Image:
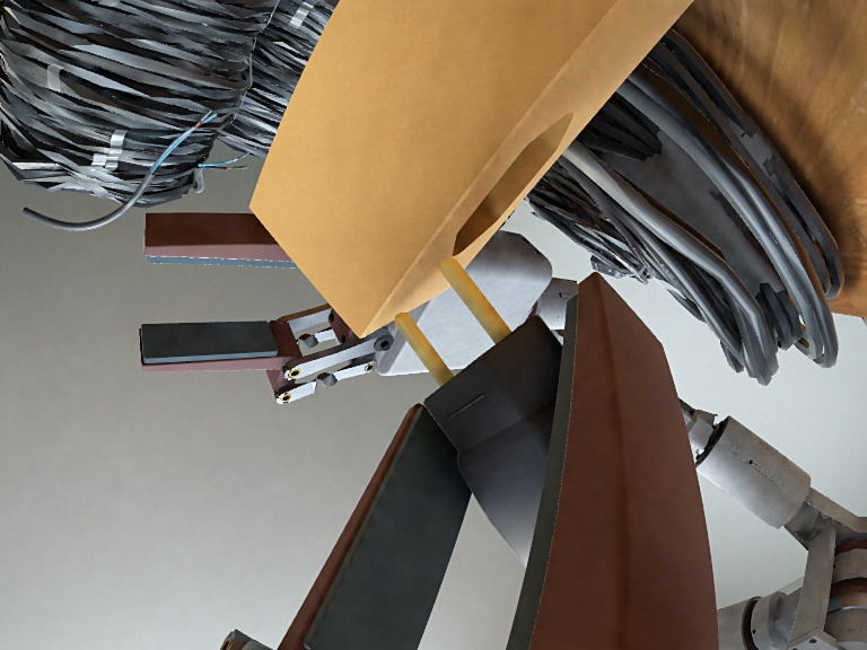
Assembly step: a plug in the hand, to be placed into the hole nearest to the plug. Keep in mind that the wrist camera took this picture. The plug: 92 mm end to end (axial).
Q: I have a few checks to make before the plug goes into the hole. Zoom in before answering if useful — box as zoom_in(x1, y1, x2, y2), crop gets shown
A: zoom_in(100, 0, 640, 540)
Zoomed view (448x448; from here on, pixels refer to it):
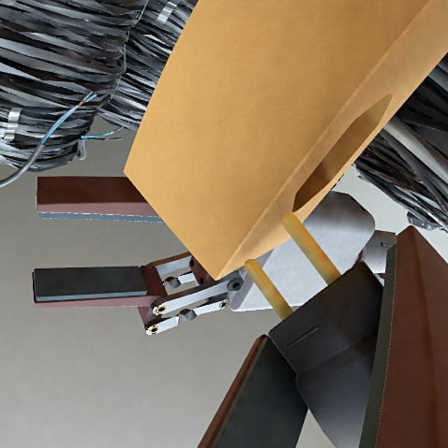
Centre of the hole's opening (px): [340, 156]
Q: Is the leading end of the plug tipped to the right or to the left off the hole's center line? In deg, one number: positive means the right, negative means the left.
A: 6
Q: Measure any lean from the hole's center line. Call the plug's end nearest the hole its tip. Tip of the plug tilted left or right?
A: Right
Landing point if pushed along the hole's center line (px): [258, 233]
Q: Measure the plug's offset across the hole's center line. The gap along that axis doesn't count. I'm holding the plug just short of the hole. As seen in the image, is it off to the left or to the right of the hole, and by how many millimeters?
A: To the left, 27.9 mm
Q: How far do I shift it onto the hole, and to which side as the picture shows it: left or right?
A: 27.9 mm to the right
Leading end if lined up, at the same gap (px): [346, 162]
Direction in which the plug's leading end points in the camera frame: [-0.59, -0.79, 0.16]
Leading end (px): [264, 239]
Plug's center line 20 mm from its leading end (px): [314, 306]
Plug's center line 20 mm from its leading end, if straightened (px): [321, 299]
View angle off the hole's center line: 77 degrees
